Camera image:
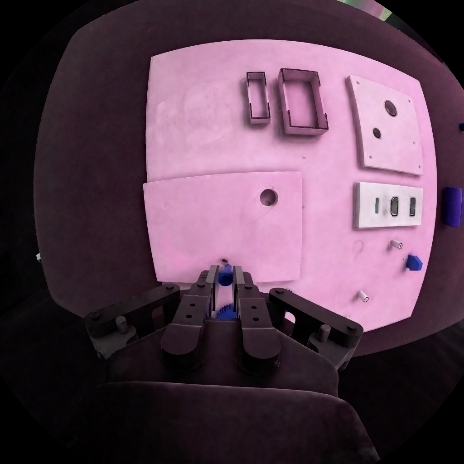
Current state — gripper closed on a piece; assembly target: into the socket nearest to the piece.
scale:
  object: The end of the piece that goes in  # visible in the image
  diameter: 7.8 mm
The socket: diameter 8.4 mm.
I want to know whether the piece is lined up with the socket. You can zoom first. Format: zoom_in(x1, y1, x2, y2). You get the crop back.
zoom_in(190, 220, 290, 320)
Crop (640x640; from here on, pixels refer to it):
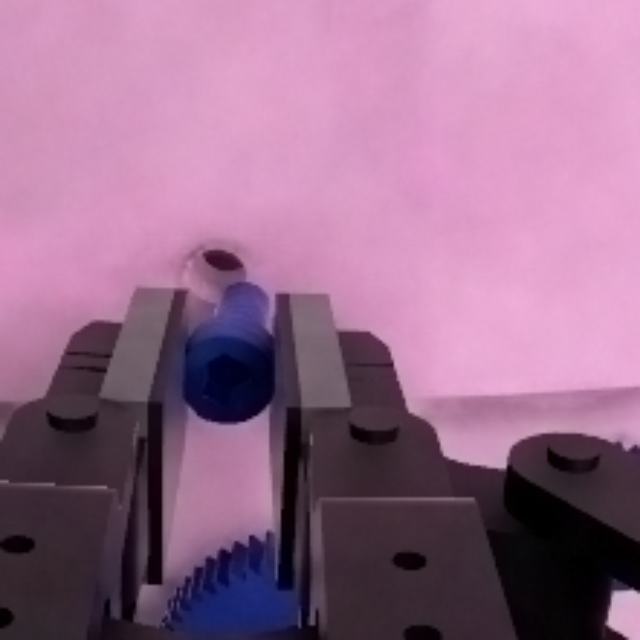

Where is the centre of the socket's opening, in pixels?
[217, 277]

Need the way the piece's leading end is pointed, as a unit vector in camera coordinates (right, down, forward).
[0.07, -0.17, 0.98]

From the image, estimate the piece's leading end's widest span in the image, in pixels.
54 px

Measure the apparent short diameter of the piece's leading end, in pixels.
50 px

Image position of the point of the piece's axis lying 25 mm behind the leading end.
[227, 376]

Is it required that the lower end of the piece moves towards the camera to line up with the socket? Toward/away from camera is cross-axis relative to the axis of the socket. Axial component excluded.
yes

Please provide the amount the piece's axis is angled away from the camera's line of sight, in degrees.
21 degrees

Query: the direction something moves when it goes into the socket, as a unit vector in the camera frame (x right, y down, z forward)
[0.08, -0.22, 0.97]

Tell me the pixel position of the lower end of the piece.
[244, 306]

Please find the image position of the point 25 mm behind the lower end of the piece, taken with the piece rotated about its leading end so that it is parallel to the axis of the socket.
[225, 386]

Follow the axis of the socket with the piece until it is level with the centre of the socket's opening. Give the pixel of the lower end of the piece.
[247, 291]

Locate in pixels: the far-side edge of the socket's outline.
[210, 302]

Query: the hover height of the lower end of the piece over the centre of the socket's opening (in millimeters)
5.3 mm

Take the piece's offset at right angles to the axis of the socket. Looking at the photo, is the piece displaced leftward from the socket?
No

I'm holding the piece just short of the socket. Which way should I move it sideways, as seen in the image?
Left.

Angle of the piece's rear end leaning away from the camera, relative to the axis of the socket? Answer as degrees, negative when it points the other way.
-3
